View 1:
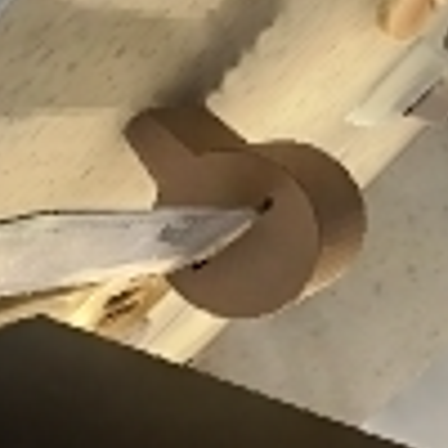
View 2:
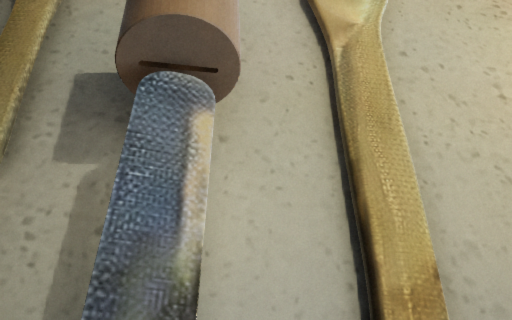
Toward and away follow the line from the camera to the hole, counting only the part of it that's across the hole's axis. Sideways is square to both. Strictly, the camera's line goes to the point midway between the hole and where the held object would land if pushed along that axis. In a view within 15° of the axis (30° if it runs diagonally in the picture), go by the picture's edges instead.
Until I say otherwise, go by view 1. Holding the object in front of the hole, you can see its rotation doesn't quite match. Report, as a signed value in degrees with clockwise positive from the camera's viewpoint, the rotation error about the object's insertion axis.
+5 degrees

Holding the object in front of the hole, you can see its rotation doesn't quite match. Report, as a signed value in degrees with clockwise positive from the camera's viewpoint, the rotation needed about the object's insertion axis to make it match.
-5 degrees

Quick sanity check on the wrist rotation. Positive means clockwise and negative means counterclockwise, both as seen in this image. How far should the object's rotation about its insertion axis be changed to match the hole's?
-5°

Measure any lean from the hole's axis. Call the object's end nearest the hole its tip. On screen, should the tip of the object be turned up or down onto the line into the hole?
up

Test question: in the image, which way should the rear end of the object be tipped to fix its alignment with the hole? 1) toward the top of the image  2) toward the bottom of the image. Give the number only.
2

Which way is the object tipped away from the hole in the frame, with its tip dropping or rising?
dropping
